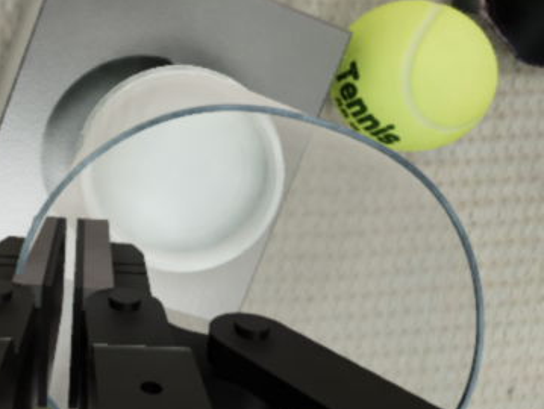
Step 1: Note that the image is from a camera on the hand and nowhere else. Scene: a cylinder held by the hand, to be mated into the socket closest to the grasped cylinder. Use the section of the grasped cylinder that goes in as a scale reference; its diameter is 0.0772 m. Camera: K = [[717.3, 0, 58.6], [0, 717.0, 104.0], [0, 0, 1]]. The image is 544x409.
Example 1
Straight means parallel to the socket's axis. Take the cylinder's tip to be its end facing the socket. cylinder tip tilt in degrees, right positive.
14
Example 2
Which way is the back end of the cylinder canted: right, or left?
It's canted left.
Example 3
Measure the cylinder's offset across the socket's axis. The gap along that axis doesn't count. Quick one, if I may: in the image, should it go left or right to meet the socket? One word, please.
left
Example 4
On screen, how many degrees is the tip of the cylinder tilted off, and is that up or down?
3°, down
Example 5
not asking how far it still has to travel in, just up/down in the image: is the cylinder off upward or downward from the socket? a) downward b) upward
a
